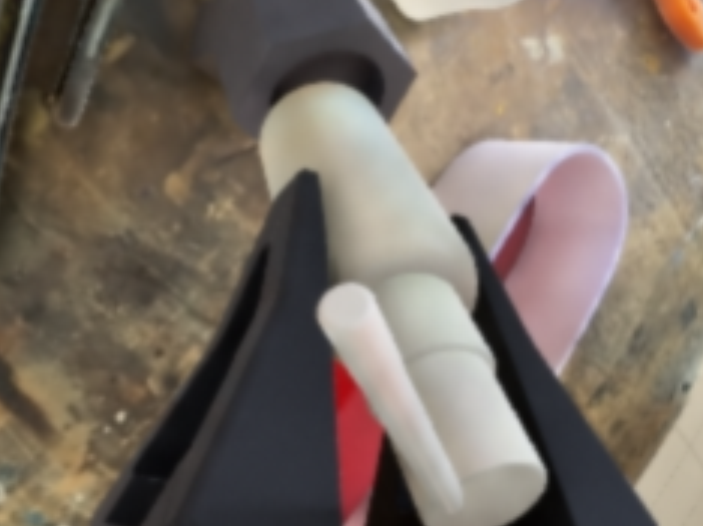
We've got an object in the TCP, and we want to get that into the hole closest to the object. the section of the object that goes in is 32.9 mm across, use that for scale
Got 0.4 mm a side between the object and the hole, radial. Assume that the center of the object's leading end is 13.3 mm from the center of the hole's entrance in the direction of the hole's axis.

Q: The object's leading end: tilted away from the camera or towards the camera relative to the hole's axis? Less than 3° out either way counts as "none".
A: away

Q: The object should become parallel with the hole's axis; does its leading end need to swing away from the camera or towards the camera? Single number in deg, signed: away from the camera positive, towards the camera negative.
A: -19.2

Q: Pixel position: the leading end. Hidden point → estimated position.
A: x=320, y=138

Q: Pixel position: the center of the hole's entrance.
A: x=328, y=99

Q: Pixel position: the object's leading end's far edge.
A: x=342, y=185

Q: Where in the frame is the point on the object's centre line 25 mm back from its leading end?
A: x=339, y=181

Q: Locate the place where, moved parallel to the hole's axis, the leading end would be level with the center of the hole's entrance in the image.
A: x=307, y=106

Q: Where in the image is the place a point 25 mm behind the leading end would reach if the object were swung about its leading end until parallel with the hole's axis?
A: x=349, y=206

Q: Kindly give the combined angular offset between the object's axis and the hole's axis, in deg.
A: 19.3

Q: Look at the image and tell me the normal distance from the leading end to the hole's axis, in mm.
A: 6.3
